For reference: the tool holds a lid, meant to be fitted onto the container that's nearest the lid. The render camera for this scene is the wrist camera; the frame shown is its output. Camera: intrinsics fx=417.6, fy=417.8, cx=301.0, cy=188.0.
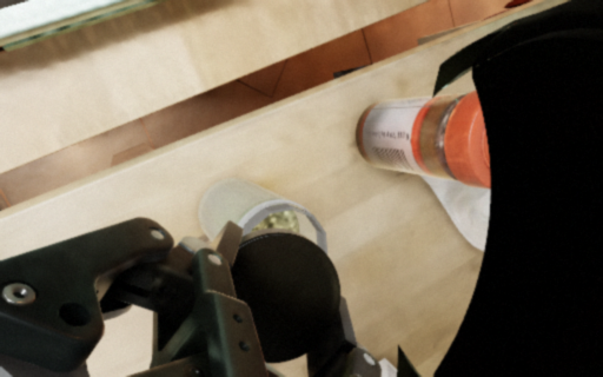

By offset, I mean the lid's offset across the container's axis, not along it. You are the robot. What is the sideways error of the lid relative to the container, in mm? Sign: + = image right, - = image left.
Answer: -14.9 mm
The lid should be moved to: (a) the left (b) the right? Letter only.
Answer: b
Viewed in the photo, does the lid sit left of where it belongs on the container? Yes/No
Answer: Yes
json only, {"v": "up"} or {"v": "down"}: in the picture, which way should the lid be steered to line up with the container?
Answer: {"v": "up"}
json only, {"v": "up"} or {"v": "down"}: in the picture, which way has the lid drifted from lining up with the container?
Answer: {"v": "down"}
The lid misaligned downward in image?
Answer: Yes
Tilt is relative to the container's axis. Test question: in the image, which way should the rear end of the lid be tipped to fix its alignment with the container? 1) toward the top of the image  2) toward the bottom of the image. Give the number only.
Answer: 2
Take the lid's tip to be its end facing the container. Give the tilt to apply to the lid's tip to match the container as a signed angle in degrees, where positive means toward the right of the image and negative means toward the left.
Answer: -11°
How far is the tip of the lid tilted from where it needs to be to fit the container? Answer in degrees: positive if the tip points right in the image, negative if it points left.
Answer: +11°
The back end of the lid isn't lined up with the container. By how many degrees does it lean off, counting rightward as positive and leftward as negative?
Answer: -11°
